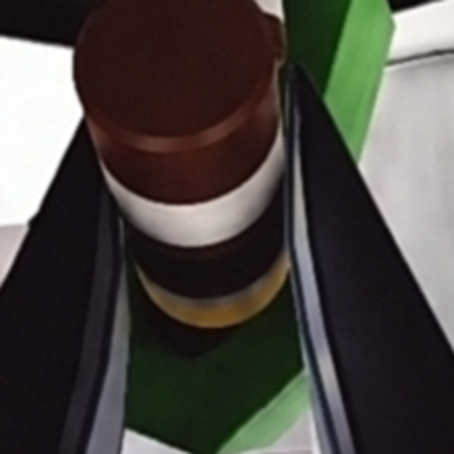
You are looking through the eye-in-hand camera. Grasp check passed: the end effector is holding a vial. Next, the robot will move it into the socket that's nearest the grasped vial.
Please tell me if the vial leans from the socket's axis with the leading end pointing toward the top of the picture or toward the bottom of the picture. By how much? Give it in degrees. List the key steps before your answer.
Leading end at (214, 249)
30 mm back along its center line: (187, 121)
If it were straight, that would be at (139, 215)
The difference has a component of 95.1 px toward the top of the picture
At about 12.23 px/mm, that's 95.1 / 12.23 = 7.8 mm
Its tail end leans asin(7.8 / 30) = 15° that way, so its leading end points toward the bottom of the picture
=> Down, 15 degrees
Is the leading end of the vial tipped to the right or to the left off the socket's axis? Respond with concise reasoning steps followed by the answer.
Leading end at (214, 249)
30 mm back along its center line: (187, 121)
If it were straight, that would be at (139, 215)
The difference has a component of 42.1 px to the right
At about 11.6 px/mm, that's 42.1 / 11.6 = 3.6 mm
Its tail end leans asin(3.6 / 30) = 7° that way, so its leading end points to the left
=> Left
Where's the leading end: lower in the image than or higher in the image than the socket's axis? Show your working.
Leading end at (214, 249), socket at (176, 274)
Gap along the axis ≈ 23.1 mm
Pushed straight in, it lands at (254, 267)
Its miss has a component of 6.3 px toward the top of the picture
Scale that way ≈ 8.85 px/mm
Offset = 6.3 / 8.85 = 0.7 mm
=> Higher
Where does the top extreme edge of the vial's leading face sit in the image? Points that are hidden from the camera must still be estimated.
(216, 175)
